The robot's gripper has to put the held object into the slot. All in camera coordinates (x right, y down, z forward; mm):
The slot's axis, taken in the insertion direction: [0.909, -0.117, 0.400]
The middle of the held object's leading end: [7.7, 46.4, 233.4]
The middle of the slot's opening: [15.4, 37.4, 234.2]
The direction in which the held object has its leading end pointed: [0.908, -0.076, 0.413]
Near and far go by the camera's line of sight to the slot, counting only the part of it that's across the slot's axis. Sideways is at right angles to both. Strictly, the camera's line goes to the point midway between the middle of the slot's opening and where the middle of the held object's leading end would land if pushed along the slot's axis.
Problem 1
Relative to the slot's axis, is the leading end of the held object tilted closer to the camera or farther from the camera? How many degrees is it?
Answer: farther, 1 deg
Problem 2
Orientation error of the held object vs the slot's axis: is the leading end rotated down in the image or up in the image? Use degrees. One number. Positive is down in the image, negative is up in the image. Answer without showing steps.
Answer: +2
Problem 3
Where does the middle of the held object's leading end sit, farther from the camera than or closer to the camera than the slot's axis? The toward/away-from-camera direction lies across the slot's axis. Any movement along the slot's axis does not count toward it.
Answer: farther
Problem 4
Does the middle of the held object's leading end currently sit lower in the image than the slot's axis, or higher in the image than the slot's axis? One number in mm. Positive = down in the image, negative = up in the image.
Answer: +7.3
